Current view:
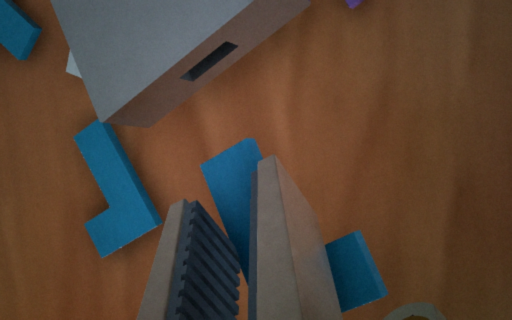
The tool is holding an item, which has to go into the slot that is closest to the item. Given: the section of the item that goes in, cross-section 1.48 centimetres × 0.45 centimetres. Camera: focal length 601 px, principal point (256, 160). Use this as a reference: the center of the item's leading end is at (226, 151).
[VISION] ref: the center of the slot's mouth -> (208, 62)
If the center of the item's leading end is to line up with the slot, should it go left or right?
right

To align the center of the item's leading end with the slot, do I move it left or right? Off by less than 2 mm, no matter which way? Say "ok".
right

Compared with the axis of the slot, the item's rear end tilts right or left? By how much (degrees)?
left, 3°

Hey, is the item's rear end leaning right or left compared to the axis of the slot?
left

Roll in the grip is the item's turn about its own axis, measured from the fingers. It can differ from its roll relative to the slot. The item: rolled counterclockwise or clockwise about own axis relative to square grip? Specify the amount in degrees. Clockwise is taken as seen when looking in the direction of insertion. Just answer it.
counterclockwise, 10°

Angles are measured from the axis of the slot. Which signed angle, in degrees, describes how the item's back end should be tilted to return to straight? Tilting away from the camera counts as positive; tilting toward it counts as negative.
-4°

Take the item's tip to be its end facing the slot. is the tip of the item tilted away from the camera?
no

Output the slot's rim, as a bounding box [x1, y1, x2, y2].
[178, 41, 239, 81]

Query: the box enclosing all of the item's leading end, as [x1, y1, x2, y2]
[199, 138, 255, 165]

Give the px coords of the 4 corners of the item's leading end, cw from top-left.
(199, 165), (245, 138), (255, 138), (209, 164)

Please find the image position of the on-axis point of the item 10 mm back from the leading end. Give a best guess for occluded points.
(242, 189)

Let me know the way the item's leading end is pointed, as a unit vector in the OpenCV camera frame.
[-0.38, -0.90, 0.21]

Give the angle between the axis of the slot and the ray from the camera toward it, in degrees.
64°

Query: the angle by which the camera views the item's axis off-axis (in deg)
76°

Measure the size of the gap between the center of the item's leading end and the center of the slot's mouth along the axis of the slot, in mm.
23.1 mm

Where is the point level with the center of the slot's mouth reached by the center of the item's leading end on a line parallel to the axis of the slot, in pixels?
(190, 73)

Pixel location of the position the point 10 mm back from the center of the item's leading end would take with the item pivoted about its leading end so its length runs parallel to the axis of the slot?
(243, 188)
